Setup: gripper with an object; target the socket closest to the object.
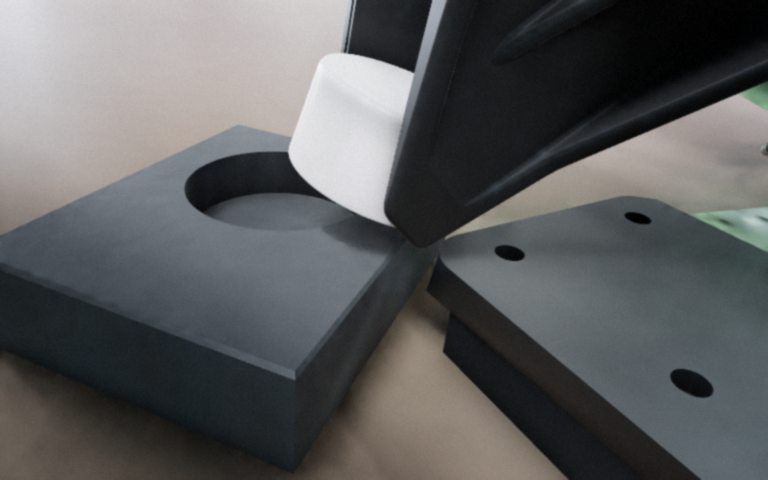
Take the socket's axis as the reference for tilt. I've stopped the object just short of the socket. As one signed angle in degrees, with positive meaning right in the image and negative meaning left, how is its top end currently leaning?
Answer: 16°

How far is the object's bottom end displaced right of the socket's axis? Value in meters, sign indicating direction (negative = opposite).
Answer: 0.021

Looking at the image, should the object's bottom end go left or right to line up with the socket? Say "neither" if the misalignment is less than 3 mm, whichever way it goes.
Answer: left

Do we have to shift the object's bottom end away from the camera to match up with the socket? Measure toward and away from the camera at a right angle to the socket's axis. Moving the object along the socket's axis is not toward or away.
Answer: yes
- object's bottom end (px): (378, 180)
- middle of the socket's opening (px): (280, 185)
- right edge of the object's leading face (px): (461, 208)
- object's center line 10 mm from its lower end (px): (396, 138)
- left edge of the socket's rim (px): (186, 180)
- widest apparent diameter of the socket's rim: 186 px
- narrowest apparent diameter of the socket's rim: 79 px
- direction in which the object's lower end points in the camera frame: [-0.37, 0.82, 0.45]
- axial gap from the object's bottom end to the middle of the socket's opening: 0.008 m
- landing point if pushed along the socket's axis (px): (375, 213)
